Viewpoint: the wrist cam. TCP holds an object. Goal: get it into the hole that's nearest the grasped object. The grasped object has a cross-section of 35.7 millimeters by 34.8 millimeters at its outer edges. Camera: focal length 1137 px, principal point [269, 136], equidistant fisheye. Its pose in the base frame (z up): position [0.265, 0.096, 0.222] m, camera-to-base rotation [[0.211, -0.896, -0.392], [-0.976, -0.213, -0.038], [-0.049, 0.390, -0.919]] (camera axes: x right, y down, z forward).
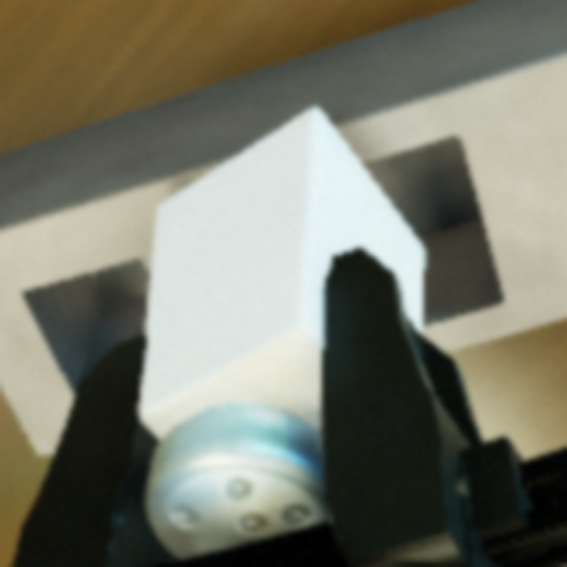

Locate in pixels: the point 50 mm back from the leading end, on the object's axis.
[280, 423]
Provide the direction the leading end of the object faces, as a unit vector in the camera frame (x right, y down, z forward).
[0.05, -0.47, 0.88]
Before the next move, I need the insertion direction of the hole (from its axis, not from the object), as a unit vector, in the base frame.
[0.00, 0.00, -1.00]
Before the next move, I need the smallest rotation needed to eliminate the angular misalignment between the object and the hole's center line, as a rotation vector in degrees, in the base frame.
[-1, 5, 0]
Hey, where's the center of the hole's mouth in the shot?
[389, 250]
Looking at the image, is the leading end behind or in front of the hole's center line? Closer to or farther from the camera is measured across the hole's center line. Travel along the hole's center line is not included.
in front
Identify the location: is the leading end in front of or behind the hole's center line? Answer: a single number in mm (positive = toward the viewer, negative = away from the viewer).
6
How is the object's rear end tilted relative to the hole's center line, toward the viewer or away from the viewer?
away
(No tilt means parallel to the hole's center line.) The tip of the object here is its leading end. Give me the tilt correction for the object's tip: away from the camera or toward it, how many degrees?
Away from the camera, 5°
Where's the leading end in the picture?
[291, 227]
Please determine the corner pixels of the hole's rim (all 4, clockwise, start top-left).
[260, 194], [458, 134], [509, 301], [324, 354]
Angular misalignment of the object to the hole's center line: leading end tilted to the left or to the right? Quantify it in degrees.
0°
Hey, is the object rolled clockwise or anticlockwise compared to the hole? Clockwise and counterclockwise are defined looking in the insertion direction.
anticlockwise
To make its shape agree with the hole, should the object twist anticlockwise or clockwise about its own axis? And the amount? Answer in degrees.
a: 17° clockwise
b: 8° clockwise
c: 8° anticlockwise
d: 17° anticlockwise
a
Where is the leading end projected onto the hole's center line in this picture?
[389, 258]
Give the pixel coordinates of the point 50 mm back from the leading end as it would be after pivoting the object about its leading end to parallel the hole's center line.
[279, 397]
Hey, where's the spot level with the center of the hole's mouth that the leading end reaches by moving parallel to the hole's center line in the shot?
[292, 219]
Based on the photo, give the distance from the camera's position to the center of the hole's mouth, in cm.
20.4 cm
